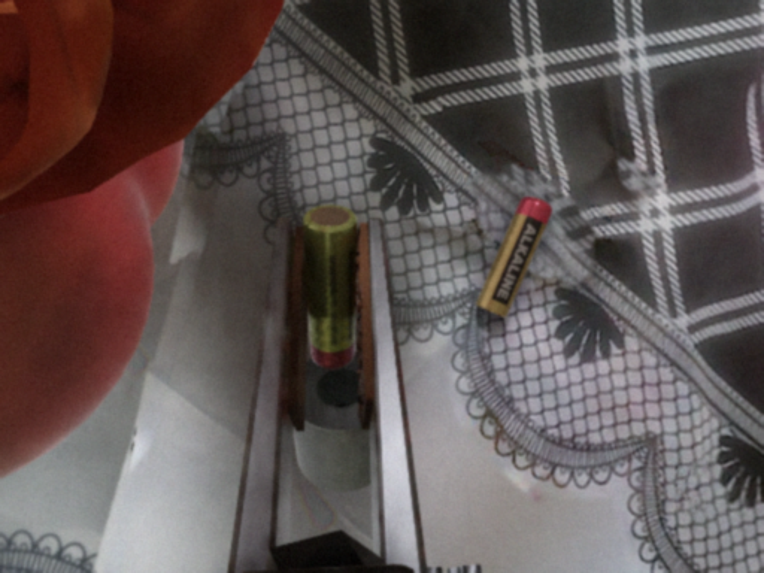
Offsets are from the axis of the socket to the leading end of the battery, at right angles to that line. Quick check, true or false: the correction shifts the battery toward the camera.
False
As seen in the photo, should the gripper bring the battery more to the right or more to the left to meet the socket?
It should bring it more to the right.
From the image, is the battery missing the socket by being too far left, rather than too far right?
Yes
